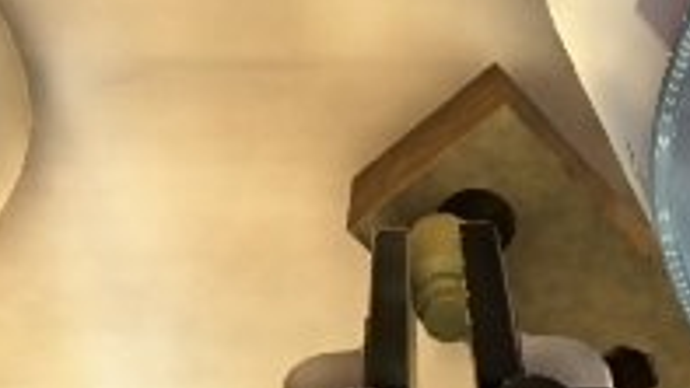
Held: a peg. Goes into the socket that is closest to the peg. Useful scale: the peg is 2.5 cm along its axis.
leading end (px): (441, 243)
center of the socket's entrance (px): (475, 225)
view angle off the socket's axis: 30°
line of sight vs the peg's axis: 29°
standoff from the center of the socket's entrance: 2.2 mm
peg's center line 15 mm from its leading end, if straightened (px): (444, 288)
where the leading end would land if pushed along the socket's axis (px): (441, 238)

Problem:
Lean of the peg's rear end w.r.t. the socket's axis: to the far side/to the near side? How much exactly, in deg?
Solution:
2° to the near side

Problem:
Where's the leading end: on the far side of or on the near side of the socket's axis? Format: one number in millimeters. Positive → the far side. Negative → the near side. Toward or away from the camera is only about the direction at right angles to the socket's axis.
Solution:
2.1

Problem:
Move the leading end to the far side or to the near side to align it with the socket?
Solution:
near side

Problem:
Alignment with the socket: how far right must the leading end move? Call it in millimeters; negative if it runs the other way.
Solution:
6.6

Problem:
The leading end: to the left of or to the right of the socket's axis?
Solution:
left
